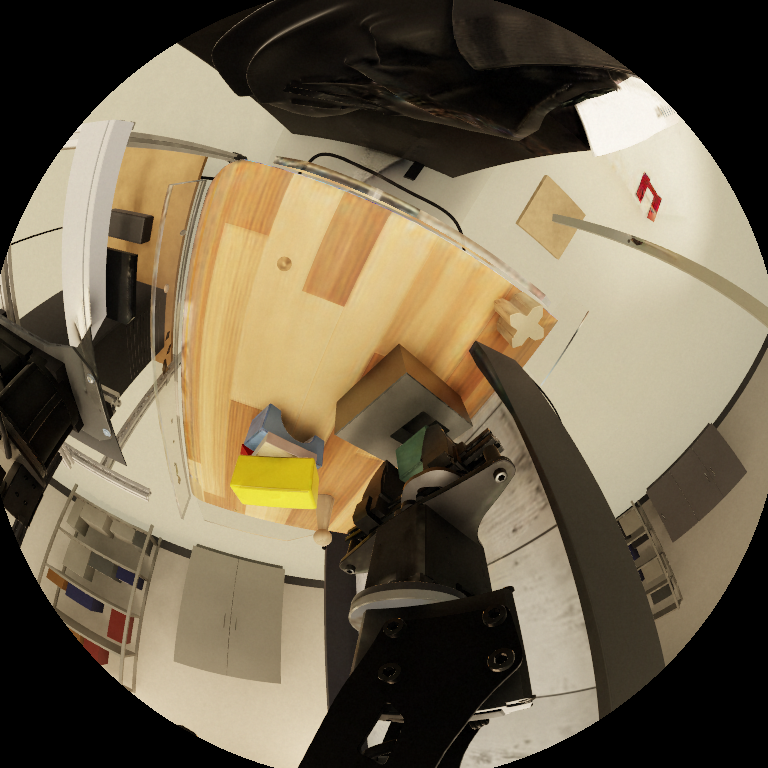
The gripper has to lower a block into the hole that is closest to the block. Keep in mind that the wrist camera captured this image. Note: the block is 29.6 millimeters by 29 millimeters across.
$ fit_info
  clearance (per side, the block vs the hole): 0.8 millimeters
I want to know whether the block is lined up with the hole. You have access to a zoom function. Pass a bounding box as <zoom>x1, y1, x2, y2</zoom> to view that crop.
<zoom>340, 370, 460, 490</zoom>
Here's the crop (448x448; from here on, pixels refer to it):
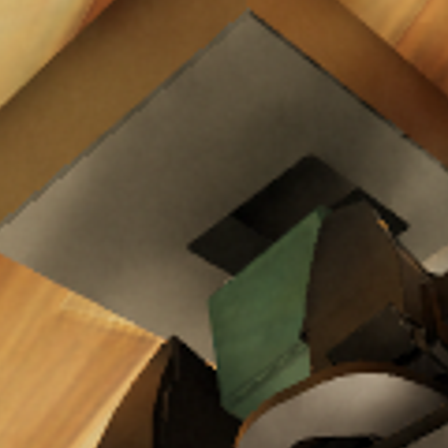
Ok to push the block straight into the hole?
No. Tilt the block's rear end 12° away from the camera, pivoting on its leading end. Move the block 8.4 mm towards the camera. Then guide it straight in.
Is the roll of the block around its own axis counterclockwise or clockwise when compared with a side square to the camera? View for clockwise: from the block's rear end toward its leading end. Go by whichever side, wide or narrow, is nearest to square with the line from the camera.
Counterclockwise
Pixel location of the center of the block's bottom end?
x=312, y=290
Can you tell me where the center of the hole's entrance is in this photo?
x=300, y=237
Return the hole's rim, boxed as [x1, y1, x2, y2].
[183, 152, 412, 310]
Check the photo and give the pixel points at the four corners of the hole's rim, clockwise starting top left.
x=183, y=247, x=310, y=152, x=412, y=226, x=291, y=310
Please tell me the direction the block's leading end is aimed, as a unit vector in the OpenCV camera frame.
[-0.06, -0.43, 0.90]
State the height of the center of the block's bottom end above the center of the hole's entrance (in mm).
6.3
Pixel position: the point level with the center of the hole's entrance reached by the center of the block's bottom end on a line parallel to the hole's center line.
x=306, y=265
